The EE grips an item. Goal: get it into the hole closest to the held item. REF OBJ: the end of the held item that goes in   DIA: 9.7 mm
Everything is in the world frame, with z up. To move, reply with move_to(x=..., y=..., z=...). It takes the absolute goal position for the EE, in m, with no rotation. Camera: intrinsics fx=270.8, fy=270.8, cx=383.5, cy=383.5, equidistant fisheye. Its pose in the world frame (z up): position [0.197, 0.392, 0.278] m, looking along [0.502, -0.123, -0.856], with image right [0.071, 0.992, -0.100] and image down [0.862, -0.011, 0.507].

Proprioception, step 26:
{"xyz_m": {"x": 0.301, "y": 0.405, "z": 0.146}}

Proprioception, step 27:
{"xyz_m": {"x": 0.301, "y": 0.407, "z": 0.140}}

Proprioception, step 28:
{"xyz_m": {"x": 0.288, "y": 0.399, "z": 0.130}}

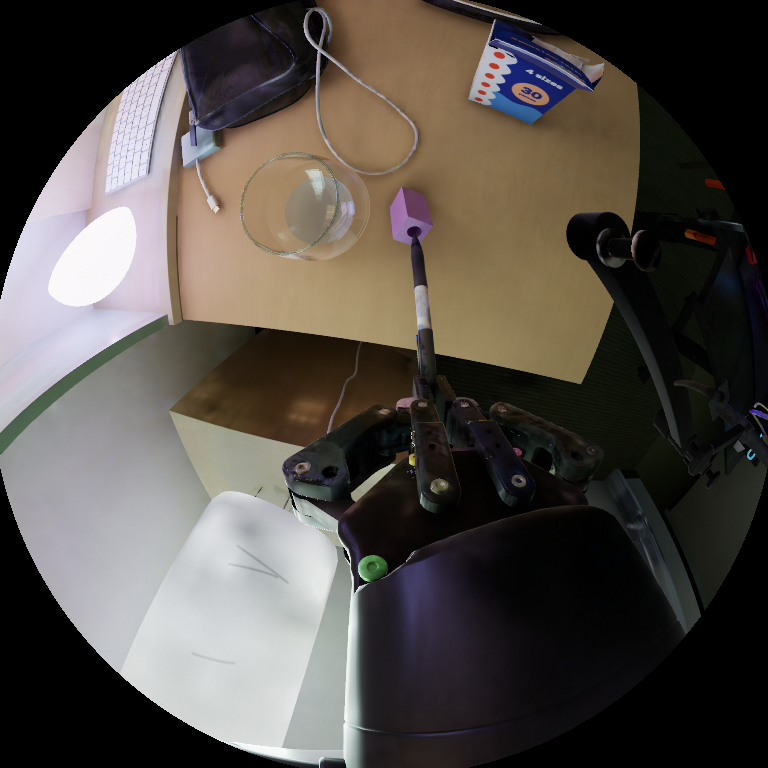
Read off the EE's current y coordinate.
0.399 m

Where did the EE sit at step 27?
{"x": 0.301, "y": 0.407, "z": 0.140}

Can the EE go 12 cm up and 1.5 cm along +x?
move_to(x=0.303, y=0.399, z=0.250)

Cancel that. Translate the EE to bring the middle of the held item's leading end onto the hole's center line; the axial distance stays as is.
move_to(x=0.288, y=0.399, z=0.130)
